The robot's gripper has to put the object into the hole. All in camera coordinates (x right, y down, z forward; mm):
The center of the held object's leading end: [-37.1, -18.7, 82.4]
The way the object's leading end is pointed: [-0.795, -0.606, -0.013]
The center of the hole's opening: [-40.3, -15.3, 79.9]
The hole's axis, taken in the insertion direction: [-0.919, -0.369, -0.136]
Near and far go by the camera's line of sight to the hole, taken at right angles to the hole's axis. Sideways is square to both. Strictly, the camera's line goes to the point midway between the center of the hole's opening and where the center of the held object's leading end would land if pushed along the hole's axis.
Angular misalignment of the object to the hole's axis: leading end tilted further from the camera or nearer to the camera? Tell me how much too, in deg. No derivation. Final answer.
7° further
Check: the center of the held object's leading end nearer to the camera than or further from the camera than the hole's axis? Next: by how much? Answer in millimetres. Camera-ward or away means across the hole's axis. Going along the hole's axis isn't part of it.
2.2 mm further
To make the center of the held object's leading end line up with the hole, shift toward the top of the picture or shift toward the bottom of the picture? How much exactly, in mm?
4.3 mm down
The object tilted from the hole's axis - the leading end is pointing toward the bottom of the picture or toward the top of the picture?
Up
